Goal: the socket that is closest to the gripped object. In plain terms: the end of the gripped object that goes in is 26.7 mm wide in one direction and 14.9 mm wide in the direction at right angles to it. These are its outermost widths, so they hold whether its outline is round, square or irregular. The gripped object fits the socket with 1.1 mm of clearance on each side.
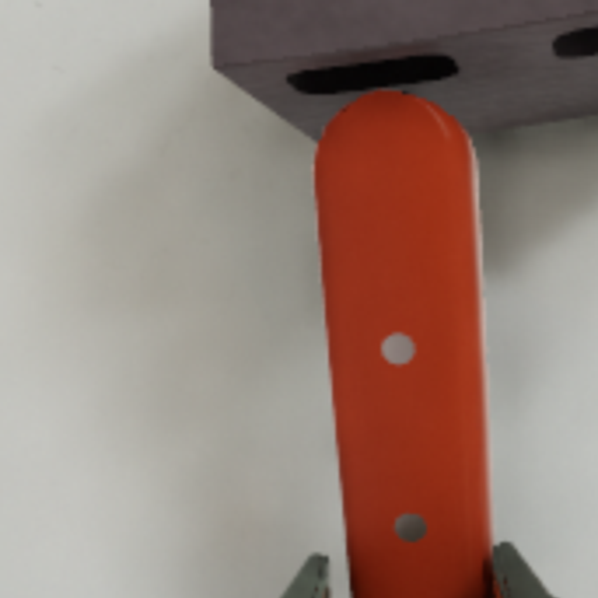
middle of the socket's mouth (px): (373, 76)
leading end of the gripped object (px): (390, 95)
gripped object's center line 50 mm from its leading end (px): (409, 385)
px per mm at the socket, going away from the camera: 1.6
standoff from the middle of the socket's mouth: 4 mm
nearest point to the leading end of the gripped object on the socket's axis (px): (374, 96)
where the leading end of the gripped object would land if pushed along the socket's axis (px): (388, 74)

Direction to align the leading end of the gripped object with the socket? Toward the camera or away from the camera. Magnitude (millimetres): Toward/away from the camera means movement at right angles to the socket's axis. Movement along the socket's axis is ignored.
Can't tell exactly from this view: probably between 8 mm toward and 2 mm away. I'd look again from closer, or from another side.

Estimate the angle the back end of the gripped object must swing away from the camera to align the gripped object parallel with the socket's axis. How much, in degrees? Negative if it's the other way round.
-6

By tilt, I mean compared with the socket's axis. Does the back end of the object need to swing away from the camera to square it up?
No

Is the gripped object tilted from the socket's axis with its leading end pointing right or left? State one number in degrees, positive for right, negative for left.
1

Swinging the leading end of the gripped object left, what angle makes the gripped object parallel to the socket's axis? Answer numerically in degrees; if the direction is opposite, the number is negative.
1

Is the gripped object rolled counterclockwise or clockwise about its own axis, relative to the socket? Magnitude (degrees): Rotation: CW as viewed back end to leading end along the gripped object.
0°

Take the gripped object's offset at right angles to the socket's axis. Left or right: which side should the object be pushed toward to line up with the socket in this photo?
left

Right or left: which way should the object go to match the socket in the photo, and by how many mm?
Left, 3 mm
